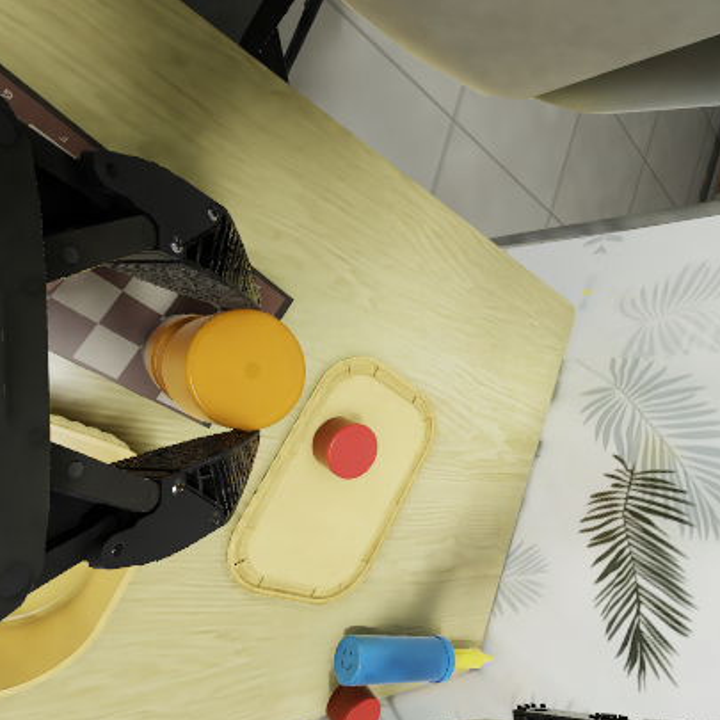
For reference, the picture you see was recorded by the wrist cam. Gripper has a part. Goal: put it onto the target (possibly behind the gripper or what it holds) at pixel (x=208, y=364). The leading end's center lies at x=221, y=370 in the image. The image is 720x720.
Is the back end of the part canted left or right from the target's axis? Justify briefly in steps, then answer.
Leading end at x=221, y=370
30 mm back along its center line: x=246, y=370
If it were straight, that would be at x=238, y=378
The difference has a component of 8.7 px right
At about 2.3 px/mm, that's 8.7 / 2.3 = 3.8 mm
Its back end leans asin(3.8 / 30) = 7° that way, so its leading end points left
So: Right

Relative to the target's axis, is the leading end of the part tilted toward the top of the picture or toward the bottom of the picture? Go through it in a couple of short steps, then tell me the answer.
Leading end at x=221, y=370
30 mm back along its center line: x=246, y=370
If it were straight, that would be at x=238, y=378
The difference has a component of 6.8 px toward the top of the picture
At about 2.19 px/mm, that's 6.8 / 2.19 = 3.1 mm
Its back end leans asin(3.1 / 30) = 6° that way, so its leading end points toward the bottom of the picture
So: Down

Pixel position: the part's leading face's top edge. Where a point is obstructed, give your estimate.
x=214, y=316

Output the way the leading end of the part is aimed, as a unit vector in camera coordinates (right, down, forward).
[-0.70, -0.06, 0.71]

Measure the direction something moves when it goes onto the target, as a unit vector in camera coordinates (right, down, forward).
[-0.61, -0.18, 0.77]

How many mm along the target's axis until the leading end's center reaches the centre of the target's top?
Unclear from nearly end-on: about 24 to 51 mm. A side view would settle it.

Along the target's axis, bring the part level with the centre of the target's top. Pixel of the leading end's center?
x=208, y=363

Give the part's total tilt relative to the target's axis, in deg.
9°
